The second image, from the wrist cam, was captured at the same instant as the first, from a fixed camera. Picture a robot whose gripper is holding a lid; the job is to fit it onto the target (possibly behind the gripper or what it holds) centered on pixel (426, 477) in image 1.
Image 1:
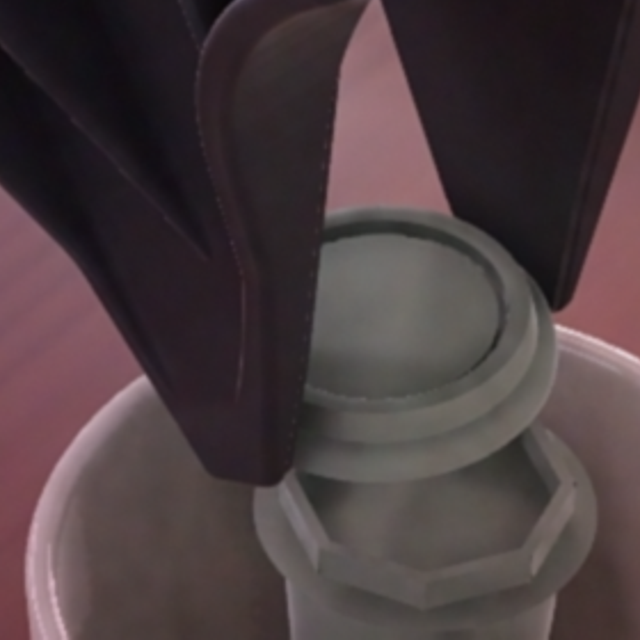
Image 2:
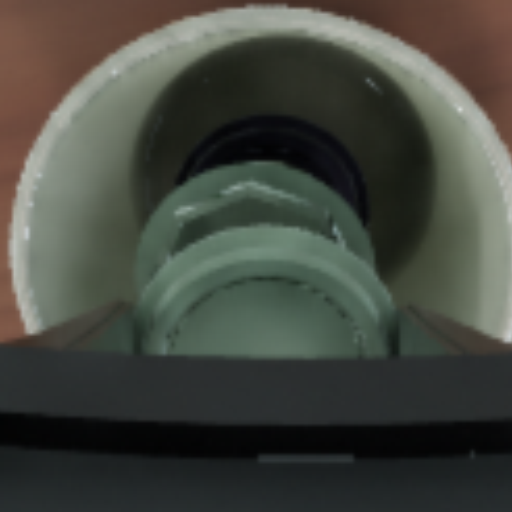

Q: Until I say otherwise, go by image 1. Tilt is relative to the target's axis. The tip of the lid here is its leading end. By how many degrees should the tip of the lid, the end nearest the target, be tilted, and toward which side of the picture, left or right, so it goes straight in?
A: 3° to the left
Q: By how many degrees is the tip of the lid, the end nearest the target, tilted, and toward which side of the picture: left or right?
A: 3° to the right
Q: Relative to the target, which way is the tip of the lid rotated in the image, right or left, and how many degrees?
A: Right, 3 degrees
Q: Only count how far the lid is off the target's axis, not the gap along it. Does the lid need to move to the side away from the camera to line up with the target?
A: No
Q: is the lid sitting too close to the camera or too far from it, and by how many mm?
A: too far from the camera, 1.9 mm
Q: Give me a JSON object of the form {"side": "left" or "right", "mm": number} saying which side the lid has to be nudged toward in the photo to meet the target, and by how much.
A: {"side": "right", "mm": 5.2}
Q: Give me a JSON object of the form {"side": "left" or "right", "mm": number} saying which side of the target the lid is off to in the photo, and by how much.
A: {"side": "left", "mm": 5.2}
